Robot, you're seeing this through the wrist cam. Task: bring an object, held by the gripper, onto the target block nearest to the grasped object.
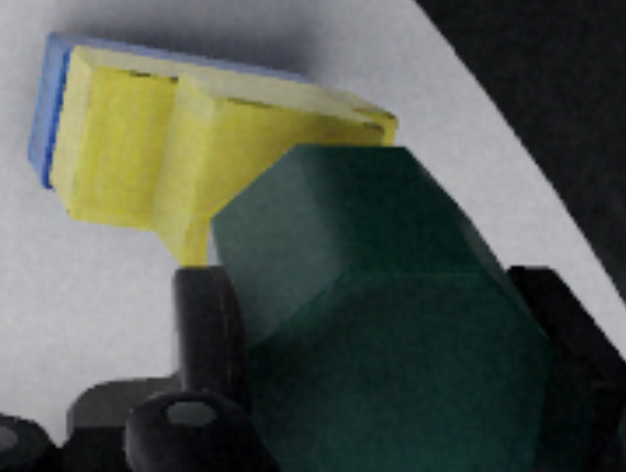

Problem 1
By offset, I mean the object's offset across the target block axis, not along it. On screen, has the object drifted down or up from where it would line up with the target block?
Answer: Down

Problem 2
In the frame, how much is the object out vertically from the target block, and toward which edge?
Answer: 1.5 mm, toward the bottom edge

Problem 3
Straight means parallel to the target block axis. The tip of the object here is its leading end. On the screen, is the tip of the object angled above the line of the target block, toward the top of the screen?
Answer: Yes

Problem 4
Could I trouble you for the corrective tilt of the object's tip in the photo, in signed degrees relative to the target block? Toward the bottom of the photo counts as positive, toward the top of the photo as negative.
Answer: +8°

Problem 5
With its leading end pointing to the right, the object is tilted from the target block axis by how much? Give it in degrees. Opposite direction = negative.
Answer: 9

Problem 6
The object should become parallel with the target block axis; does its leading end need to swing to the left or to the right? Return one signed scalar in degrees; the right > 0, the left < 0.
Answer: -9

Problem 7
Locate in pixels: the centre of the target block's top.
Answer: (285, 199)

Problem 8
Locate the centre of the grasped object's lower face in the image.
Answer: (336, 268)

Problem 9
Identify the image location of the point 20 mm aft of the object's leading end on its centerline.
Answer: (362, 334)

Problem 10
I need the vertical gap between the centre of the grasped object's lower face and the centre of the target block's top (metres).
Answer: 0.0325

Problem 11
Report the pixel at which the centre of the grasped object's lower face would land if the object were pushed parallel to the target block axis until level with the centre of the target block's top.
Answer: (270, 209)

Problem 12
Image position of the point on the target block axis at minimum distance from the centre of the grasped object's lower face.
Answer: (353, 256)
